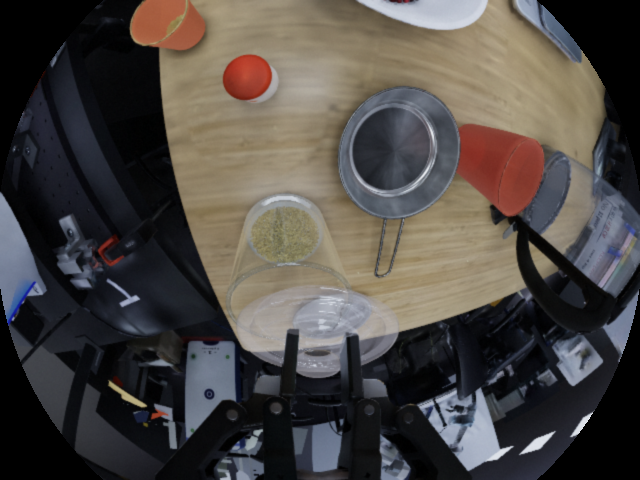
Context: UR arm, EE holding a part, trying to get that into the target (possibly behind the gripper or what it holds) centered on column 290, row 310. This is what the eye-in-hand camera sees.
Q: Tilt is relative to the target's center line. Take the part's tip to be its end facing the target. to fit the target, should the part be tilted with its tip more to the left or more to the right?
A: left
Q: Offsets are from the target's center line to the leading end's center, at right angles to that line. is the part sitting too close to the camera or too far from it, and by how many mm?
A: too close to the camera, 6.0 mm
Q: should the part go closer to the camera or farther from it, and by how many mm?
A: farther from the camera, 6.0 mm
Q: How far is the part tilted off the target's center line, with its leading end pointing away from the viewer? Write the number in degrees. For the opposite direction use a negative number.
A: 0
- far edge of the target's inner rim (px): [296, 338]
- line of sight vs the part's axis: 58 degrees
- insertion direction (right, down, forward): [-0.16, -0.59, 0.79]
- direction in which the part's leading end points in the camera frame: [0.00, -0.59, 0.80]
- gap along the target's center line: 17.8 mm
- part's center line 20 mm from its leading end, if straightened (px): [323, 354]
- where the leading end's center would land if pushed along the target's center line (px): [313, 302]
